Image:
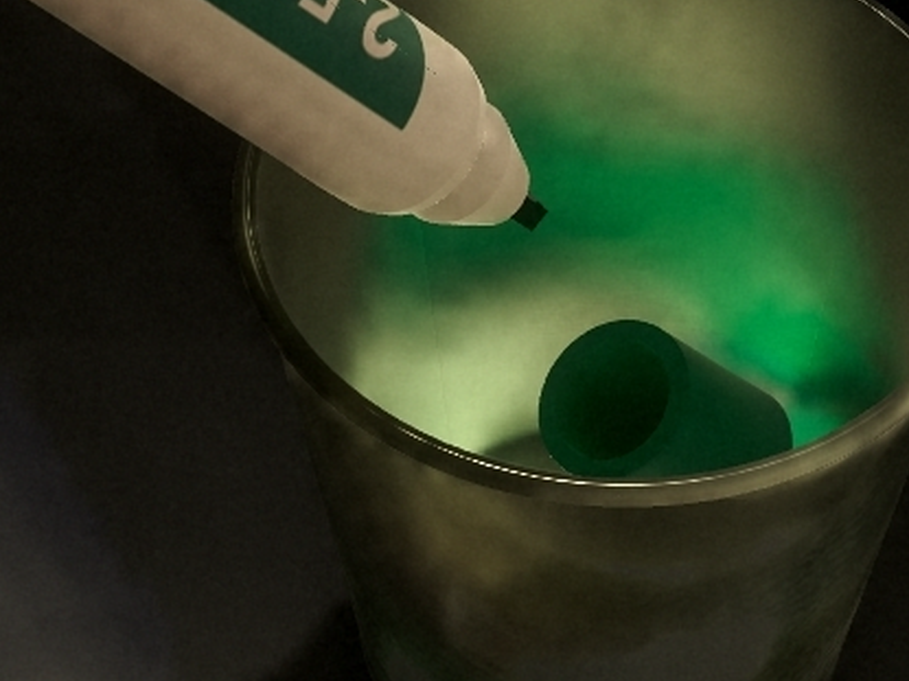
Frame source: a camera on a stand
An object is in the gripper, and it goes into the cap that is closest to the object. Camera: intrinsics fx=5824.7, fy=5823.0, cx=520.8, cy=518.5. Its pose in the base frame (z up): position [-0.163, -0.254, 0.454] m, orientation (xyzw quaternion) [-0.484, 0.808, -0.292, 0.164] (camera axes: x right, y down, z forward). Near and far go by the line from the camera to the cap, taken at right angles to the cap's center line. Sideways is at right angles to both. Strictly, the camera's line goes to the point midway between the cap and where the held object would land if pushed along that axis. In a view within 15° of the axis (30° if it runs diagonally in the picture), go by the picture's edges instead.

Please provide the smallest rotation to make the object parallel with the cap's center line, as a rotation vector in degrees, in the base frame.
[3, -3, 2]
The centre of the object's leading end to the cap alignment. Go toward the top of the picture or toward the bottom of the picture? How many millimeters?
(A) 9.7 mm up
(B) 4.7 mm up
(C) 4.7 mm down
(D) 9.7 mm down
D
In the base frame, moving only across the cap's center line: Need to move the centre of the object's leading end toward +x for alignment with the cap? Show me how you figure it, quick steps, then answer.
Move toward the bottom of the picture ≈ 9.7 mm, along [-0.26, 0.80, -0.55]
Move further from the camera ≈ 1.0 mm, along [0.97, 0.21, -0.14]
x: 9.7 × -0.26 + 1.0 × 0.97 = -1.6 mm
Answer: No
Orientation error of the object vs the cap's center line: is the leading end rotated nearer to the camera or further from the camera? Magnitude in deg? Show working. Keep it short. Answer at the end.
Leading end at (532, 212)
30 mm back along its center line: (345, 87)
If it were straight, that would be at (366, 88)
The difference has a component of 17.9 px further from the camera
At about 8.94 px/mm, that's 17.9 / 8.94 = 2.0 mm
Its rear end leans asin(2.0 / 30) = 4° that way, so its leading end points nearer to the camera
Answer: 4 degrees nearer
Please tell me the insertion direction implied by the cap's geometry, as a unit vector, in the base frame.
[0.00, -0.57, -0.82]
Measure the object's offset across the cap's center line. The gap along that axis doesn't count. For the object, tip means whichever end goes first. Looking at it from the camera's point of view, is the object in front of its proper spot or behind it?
front
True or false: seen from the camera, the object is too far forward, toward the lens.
True
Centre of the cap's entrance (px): (611, 398)
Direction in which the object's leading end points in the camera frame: [0.54, 0.32, 0.78]
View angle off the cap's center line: 35 degrees
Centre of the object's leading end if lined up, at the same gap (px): (462, 293)
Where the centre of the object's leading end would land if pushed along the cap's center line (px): (678, 321)
